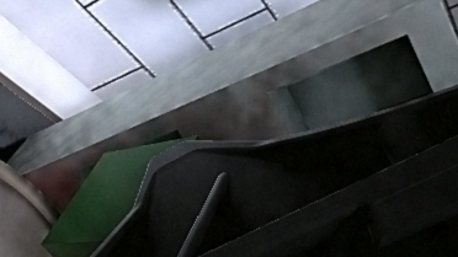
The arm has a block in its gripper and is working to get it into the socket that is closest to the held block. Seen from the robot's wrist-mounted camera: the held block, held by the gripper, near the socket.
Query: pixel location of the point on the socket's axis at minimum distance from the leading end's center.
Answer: (134, 216)

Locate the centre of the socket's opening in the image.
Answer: (148, 185)

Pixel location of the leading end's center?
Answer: (170, 175)

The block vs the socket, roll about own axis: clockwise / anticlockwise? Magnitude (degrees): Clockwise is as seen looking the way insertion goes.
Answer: clockwise, 2°

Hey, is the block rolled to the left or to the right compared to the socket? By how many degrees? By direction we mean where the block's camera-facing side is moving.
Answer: right, 2°

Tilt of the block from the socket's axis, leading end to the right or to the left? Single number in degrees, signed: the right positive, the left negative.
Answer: 6

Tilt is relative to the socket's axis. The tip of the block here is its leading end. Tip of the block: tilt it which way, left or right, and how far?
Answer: 6° to the left

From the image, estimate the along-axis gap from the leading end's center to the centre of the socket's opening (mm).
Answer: 17 mm

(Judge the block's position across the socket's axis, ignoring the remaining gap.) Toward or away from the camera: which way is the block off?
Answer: Toward the camera

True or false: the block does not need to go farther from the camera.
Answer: False

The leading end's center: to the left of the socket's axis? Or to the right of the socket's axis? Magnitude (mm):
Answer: right, 5 mm

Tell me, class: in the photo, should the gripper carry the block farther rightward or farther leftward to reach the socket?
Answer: It should carry it farther leftward.

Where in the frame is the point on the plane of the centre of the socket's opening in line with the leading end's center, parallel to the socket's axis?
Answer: (182, 145)

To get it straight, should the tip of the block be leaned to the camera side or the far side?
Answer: Lean it 17° to the far side.
